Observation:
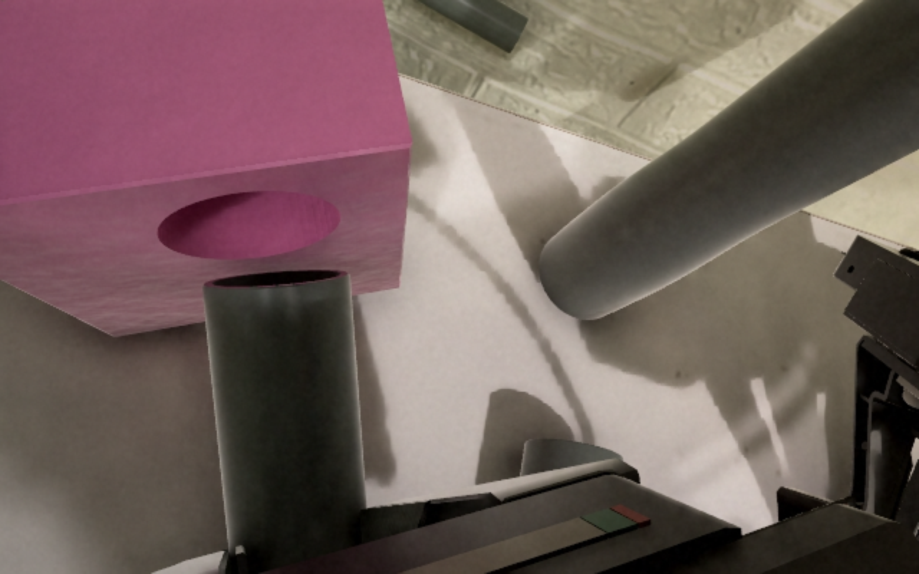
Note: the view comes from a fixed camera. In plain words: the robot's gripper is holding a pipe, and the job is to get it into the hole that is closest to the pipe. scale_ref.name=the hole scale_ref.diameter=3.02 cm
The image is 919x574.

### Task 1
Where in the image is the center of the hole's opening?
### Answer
(252, 228)

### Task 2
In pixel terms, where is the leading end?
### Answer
(277, 278)

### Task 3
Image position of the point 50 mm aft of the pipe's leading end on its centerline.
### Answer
(299, 532)

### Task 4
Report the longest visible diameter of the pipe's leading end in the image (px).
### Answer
149 px

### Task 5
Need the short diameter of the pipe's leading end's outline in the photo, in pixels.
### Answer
15 px

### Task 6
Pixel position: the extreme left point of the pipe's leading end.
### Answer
(201, 283)

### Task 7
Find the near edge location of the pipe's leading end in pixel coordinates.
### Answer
(278, 286)

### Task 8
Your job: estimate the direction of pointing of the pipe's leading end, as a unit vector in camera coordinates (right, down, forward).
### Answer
[-0.05, -0.99, -0.13]

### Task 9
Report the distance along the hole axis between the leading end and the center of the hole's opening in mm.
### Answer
6.4 mm

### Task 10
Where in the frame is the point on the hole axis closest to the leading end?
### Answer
(257, 263)

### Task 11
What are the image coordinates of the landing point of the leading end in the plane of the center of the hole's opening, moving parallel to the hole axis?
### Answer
(273, 245)

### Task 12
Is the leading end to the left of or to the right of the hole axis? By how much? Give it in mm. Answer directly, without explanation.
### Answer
Right, 3.1 mm

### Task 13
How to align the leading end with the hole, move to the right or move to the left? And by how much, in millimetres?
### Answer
Left, 3.1 mm

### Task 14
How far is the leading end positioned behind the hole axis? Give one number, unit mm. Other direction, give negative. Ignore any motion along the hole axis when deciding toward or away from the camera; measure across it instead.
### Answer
+9.5

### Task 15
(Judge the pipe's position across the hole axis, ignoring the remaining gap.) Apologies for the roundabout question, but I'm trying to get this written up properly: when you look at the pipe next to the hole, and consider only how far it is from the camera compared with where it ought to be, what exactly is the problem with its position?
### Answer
It's too far from the camera

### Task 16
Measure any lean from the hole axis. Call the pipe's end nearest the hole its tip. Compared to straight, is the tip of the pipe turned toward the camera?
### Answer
Yes

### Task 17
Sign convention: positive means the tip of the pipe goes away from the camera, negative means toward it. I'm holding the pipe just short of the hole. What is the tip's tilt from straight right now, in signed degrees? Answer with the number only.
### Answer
-23.4

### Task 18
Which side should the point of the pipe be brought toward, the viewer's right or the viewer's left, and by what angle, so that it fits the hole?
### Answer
The viewer's left, 3.1°
